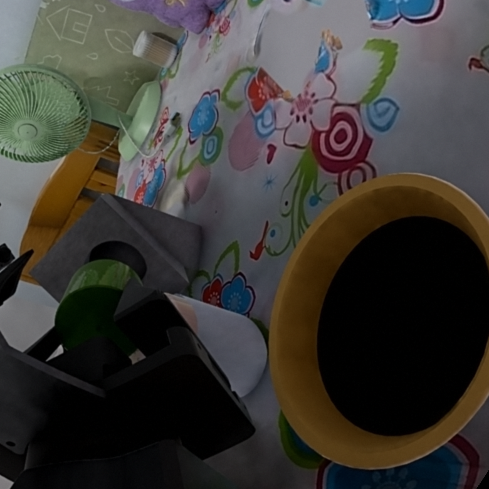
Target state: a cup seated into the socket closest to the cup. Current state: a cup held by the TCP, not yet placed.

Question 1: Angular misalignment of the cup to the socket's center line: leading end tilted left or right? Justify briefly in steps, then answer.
Leading end at (105, 295)
30 mm back along its center line: (102, 315)
If it were straight, that would be at (98, 313)
The difference has a component of 3.8 px right
At about 1.68 px/mm, that's 3.8 / 1.68 = 2.3 mm
Its tail end leans asin(2.3 / 30) = 4° that way, so its leading end points left
Answer: Left
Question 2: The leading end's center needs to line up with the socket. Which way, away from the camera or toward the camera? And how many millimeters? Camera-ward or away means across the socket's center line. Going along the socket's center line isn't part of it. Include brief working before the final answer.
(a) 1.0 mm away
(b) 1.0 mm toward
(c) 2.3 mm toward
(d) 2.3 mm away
Leading end at (105, 295), socket at (114, 272)
Gap along the axis ≈ 47.3 mm
Pushed straight in, it lands at (113, 274)
Its miss has a component of 2.7 px away from the camera
Scale that way ≈ 1.16 px/mm
Offset = 2.7 / 1.16 = 2.3 mm
Answer: c
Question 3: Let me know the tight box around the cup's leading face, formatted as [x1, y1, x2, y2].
[68, 259, 144, 328]
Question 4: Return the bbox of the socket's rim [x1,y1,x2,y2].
[83, 240, 147, 301]
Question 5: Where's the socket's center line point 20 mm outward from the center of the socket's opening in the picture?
(111, 279)
